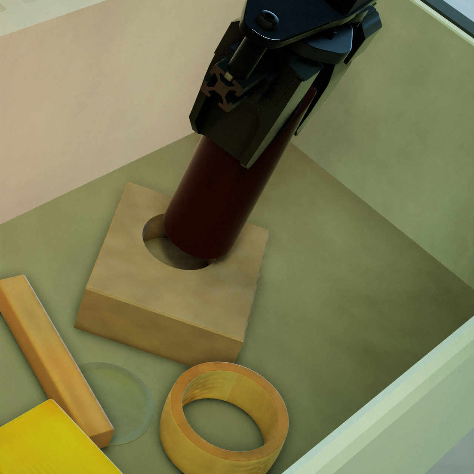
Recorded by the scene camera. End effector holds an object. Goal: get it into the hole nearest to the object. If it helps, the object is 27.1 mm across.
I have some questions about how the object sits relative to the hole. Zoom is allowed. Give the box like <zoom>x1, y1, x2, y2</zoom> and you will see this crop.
<zoom>110, 120, 310, 320</zoom>
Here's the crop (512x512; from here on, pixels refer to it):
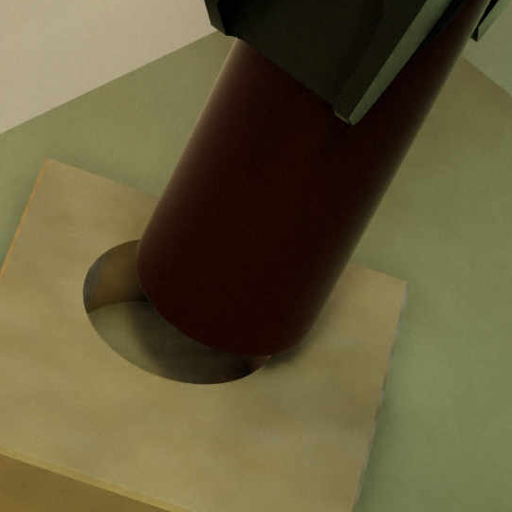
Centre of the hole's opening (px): [181, 309]
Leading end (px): [225, 286]
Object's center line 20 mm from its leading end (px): [276, 186]
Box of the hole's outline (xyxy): [83, 238, 278, 383]
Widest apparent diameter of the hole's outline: 203 px
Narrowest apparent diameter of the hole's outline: 137 px
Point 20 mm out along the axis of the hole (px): [218, 208]
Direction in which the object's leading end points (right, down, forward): [-0.37, 0.68, 0.64]
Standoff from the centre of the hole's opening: 5.5 mm
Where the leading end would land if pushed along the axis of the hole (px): [215, 314]
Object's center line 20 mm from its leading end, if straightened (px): [263, 184]
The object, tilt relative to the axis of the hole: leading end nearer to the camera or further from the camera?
Nearer
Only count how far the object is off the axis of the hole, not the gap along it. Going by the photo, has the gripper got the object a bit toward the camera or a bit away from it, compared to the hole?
A bit away from the camera, 1.5 mm.
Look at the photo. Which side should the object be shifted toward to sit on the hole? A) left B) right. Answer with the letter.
A
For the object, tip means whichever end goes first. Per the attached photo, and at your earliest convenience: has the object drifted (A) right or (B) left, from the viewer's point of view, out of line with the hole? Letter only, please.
A
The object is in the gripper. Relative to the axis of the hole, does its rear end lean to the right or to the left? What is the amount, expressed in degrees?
5° right
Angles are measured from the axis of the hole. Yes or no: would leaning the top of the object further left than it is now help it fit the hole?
yes
